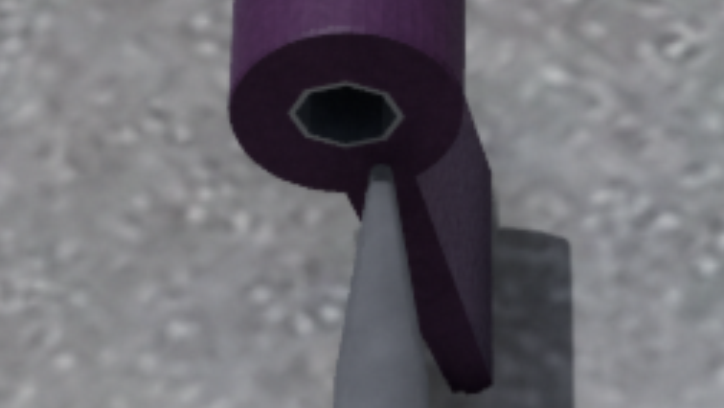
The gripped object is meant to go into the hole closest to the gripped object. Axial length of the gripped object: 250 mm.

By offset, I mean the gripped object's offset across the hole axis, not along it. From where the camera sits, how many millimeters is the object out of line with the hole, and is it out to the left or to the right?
3.2 mm, to the right
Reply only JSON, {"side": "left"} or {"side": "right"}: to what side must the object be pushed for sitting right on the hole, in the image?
{"side": "left"}
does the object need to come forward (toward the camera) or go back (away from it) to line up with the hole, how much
forward, 6.4 mm
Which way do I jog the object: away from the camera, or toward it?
toward
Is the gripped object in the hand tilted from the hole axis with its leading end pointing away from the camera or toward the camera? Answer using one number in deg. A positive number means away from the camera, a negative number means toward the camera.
4
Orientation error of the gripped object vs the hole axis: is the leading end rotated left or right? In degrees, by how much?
1° left
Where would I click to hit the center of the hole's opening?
[346, 115]
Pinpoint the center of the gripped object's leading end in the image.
[381, 171]
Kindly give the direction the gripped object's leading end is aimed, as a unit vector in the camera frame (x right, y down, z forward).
[0.06, -0.82, 0.58]
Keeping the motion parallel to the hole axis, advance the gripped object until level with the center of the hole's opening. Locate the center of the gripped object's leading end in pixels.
[381, 164]
